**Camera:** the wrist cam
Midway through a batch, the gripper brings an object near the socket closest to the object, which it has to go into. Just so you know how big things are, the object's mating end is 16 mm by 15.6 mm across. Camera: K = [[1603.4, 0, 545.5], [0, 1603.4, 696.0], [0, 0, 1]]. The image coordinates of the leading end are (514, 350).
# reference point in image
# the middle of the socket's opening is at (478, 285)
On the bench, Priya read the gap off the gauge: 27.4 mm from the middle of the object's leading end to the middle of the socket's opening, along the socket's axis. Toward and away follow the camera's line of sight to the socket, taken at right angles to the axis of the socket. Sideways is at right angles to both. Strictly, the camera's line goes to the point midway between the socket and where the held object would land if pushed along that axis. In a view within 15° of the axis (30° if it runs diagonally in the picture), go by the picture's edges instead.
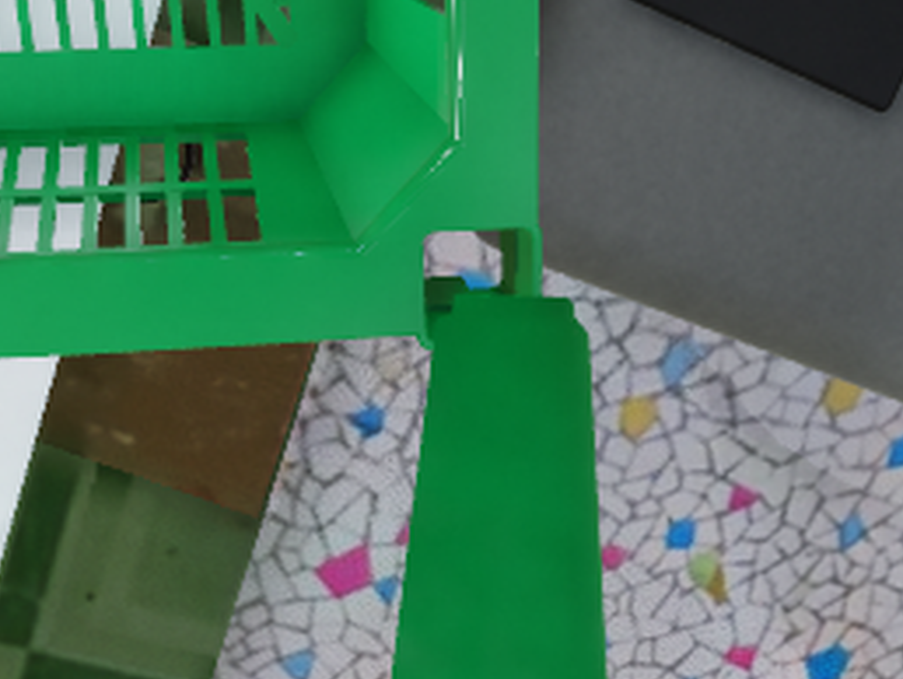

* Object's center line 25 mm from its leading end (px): (511, 441)
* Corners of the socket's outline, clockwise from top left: (422, 232), (533, 227), (532, 336), (425, 342)
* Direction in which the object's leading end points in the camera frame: [0.00, -0.61, 0.80]
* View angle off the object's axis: 25 degrees
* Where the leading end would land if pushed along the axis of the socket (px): (480, 291)
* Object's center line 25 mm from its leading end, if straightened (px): (553, 417)
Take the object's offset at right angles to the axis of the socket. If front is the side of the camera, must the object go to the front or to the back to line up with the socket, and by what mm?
To the front, 0.8 mm.
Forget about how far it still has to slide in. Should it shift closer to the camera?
Yes
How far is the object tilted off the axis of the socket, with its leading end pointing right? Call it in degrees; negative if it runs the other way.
+13
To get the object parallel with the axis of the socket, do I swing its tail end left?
No
